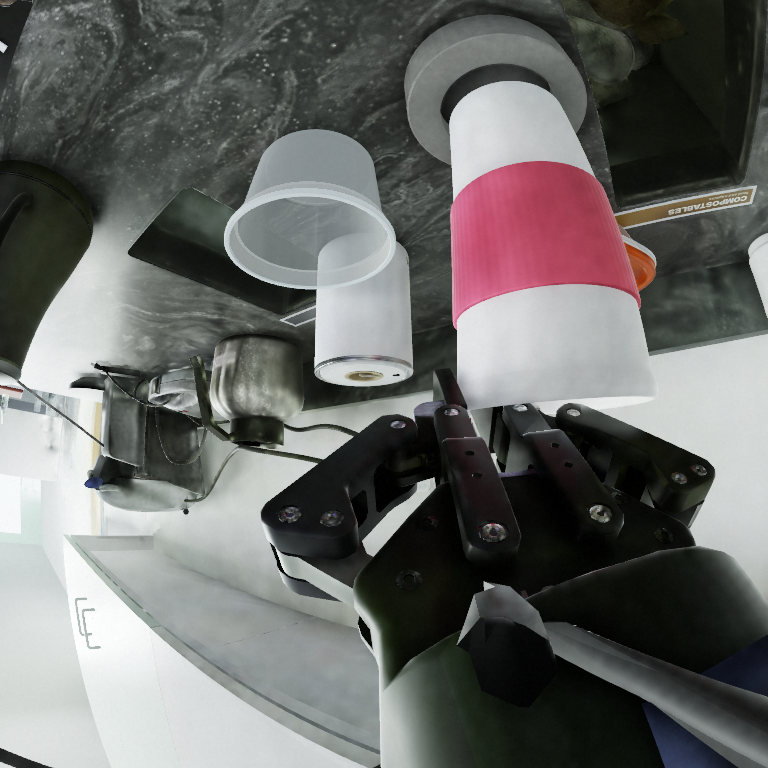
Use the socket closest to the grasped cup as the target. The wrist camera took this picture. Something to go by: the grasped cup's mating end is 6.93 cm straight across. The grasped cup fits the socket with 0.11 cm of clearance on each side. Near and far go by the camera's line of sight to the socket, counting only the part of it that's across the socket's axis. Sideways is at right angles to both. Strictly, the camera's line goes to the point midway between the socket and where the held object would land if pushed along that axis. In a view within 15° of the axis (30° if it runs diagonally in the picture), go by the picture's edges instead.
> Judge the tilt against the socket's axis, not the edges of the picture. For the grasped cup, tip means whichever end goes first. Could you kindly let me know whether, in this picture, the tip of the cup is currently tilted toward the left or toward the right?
The tip is tilted toward the right.
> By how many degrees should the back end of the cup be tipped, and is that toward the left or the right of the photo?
3°, toward the right.
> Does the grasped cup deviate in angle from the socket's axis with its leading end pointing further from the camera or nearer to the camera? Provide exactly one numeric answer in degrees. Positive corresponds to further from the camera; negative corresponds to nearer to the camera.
-5
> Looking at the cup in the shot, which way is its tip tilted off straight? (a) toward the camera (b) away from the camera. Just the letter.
a
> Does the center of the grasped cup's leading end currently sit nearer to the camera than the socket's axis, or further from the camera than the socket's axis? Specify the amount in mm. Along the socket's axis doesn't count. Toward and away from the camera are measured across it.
nearer, 0.2 mm
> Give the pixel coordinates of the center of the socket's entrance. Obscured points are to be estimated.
(499, 112)
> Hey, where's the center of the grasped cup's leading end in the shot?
(507, 123)
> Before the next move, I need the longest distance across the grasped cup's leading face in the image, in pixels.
115 px
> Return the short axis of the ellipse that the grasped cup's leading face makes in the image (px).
79 px
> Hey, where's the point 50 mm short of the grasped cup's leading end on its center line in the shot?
(524, 189)
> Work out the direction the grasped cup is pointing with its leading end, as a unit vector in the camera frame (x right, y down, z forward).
[-0.02, -0.99, 0.15]
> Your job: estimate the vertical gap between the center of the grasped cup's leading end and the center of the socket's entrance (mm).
12.9 mm
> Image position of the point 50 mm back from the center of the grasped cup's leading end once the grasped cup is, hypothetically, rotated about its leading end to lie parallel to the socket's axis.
(527, 183)
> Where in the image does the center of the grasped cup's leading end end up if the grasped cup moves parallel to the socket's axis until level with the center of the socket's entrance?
(502, 111)
